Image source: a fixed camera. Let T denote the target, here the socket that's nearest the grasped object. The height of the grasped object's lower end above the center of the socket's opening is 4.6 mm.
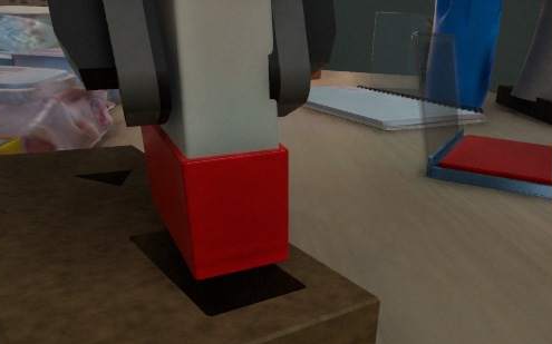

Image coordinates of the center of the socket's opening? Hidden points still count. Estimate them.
[211, 260]

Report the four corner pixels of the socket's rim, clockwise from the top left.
[127, 236], [213, 221], [308, 287], [208, 317]

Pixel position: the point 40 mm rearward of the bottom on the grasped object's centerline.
[195, 17]

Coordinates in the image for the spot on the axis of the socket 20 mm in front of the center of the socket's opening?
[206, 163]

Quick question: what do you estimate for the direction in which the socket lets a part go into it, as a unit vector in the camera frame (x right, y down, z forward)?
[-0.07, 0.90, 0.43]

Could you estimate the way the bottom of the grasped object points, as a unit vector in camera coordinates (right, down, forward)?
[-0.06, 0.85, 0.52]

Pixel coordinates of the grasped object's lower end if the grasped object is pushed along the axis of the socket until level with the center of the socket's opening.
[215, 247]

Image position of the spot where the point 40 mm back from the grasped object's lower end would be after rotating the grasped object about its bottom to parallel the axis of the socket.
[205, 17]

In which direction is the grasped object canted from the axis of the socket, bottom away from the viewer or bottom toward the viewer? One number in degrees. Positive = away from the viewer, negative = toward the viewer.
5

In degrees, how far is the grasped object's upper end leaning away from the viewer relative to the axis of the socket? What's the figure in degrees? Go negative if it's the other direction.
-5

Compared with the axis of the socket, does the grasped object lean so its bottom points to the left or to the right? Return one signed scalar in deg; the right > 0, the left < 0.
2

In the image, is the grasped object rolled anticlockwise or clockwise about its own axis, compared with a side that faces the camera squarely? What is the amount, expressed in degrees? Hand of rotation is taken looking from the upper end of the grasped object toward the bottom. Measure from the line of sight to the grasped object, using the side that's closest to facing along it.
Anticlockwise, 14 degrees

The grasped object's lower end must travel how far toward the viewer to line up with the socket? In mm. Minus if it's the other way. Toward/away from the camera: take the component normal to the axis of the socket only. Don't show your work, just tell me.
6.4

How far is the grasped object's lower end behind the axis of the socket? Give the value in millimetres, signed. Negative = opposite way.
6.4

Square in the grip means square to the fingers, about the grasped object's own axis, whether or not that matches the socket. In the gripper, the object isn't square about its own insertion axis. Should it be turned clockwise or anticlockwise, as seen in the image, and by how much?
clockwise, 6°

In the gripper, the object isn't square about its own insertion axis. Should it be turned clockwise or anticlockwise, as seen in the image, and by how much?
clockwise, 6°

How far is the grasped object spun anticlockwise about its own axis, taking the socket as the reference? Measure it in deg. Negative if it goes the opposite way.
-10

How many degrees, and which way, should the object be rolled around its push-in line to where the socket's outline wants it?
10° counterclockwise.

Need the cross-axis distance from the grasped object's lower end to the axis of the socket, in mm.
6.5 mm
